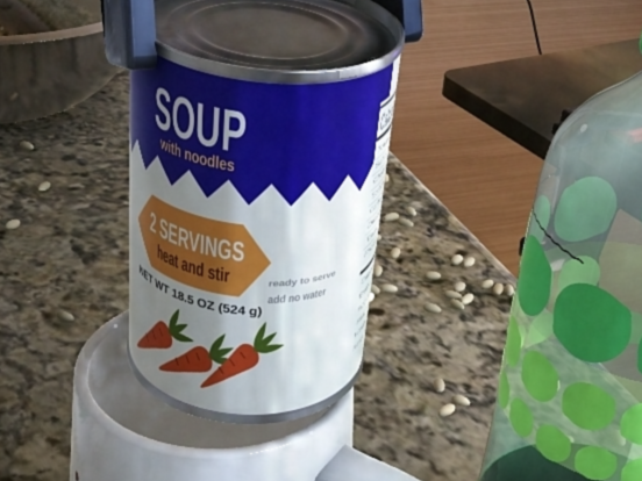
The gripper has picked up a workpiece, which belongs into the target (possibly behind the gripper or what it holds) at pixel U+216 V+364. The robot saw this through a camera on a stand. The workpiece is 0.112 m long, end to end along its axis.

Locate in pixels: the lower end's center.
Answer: (247, 350)

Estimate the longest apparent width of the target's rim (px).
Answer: 258 px

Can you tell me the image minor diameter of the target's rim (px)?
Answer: 151 px

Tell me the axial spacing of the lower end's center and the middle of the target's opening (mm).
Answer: 6.3 mm

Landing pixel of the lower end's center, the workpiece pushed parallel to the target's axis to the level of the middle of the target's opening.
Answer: (246, 365)

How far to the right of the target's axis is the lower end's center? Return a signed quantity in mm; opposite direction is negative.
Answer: +9.5

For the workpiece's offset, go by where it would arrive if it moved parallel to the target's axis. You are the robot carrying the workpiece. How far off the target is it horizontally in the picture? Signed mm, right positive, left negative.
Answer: +9.5 mm

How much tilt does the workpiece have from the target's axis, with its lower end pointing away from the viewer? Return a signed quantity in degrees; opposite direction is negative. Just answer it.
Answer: 0

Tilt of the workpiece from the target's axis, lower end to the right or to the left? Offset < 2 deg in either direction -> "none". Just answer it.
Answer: none

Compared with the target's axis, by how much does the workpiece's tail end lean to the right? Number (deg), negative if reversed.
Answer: +1
